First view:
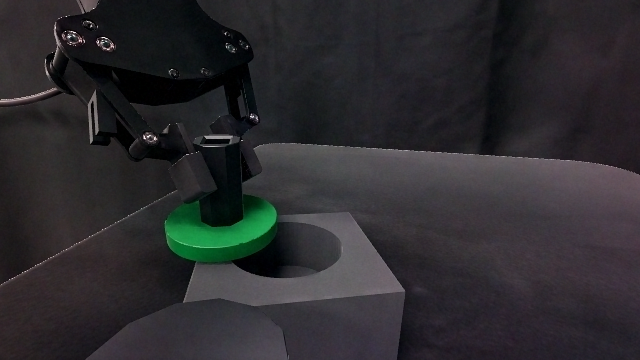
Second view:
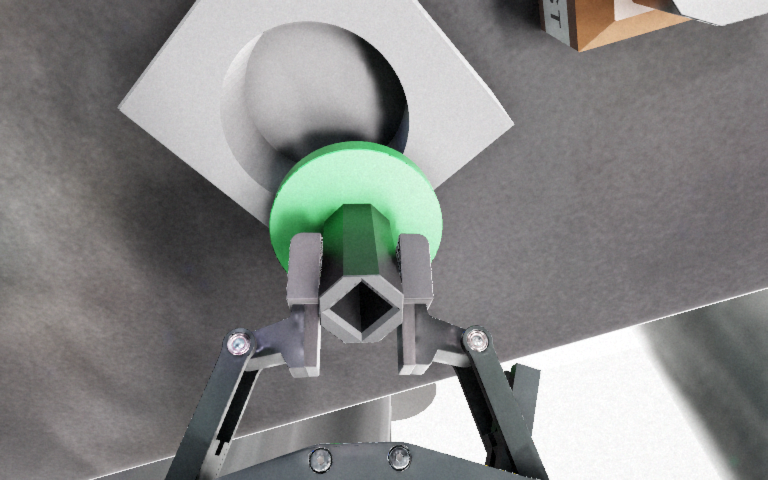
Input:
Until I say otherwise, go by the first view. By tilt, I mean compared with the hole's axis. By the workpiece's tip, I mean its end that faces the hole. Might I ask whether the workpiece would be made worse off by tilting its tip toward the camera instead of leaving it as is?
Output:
No

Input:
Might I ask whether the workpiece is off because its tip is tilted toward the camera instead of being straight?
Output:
No

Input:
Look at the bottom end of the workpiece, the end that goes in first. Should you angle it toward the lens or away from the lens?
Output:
toward

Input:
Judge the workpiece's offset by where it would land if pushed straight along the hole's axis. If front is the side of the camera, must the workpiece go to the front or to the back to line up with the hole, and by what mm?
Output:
To the front, 14 mm.

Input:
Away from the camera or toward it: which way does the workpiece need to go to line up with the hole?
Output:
toward

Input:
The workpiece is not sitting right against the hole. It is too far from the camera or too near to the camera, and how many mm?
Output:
Too far from the camera, by 14 mm.

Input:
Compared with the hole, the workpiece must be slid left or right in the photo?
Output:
Right
